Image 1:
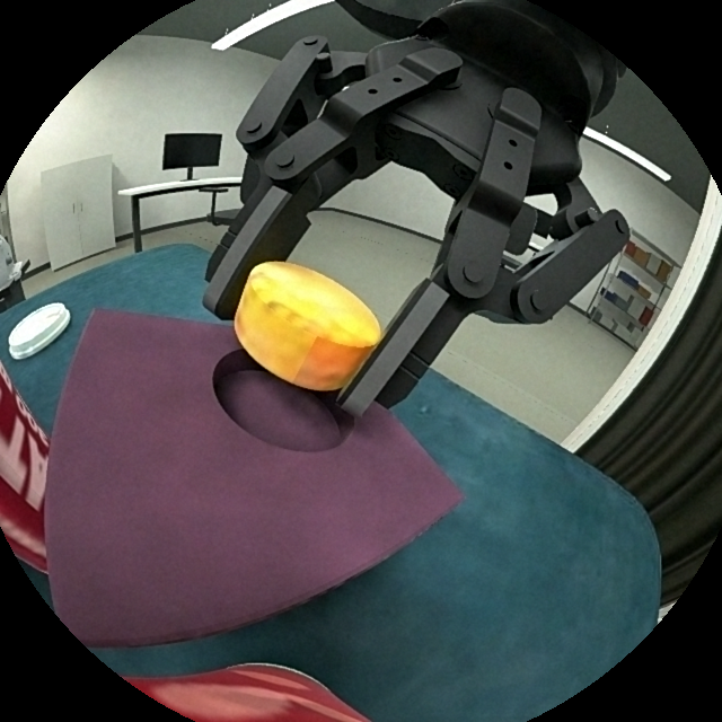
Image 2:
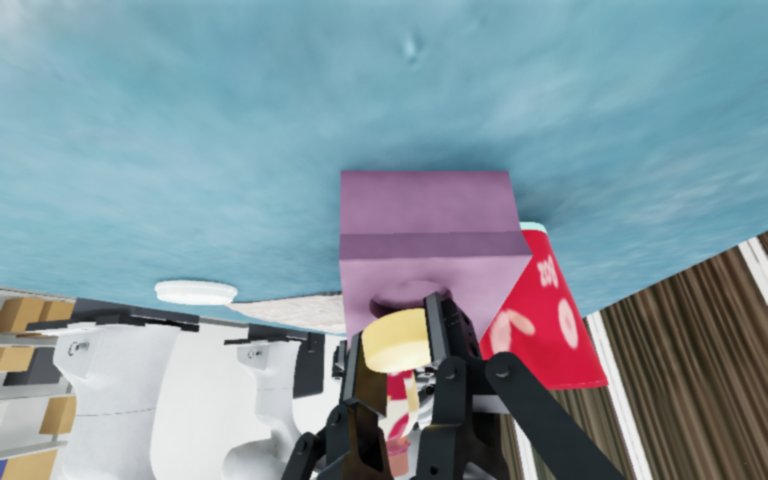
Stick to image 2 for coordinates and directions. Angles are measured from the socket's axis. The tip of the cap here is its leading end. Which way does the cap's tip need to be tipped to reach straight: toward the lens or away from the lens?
Away from the lens, by 4°.
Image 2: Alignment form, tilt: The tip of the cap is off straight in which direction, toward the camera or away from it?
The tip is off straight by 4° toward the camera.
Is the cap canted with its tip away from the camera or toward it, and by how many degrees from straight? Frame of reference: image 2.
Tip toward the camera, 4°
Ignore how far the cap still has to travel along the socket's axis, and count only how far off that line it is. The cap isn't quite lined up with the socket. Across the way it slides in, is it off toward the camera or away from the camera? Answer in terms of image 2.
toward
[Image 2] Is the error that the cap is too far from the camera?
No
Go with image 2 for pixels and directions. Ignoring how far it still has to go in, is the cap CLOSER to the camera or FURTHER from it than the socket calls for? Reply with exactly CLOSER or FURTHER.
CLOSER
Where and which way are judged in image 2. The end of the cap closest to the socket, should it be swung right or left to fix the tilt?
It should be swung right.
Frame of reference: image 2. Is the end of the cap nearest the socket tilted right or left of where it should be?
left
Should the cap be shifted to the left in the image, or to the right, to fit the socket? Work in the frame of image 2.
It should be shifted to the right.
